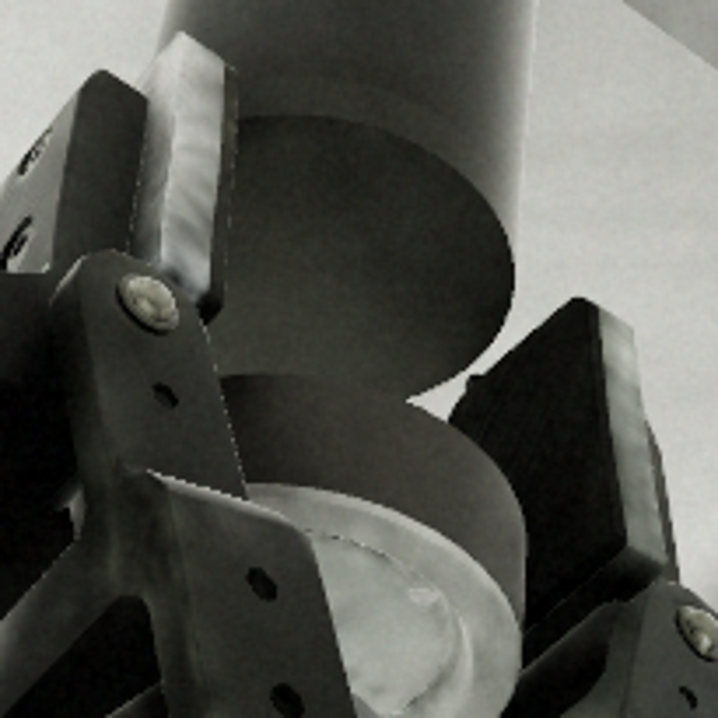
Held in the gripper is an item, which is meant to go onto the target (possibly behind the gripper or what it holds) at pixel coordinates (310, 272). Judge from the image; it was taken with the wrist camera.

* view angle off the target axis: 45°
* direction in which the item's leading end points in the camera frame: [0.09, -0.75, 0.66]
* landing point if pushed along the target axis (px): [333, 257]
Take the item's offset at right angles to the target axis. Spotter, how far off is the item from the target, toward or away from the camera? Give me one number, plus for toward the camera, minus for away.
+2.6 mm
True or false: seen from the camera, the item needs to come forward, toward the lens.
False
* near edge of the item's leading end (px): [318, 376]
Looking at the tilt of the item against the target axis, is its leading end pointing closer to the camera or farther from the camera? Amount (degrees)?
farther, 2°
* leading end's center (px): [294, 536]
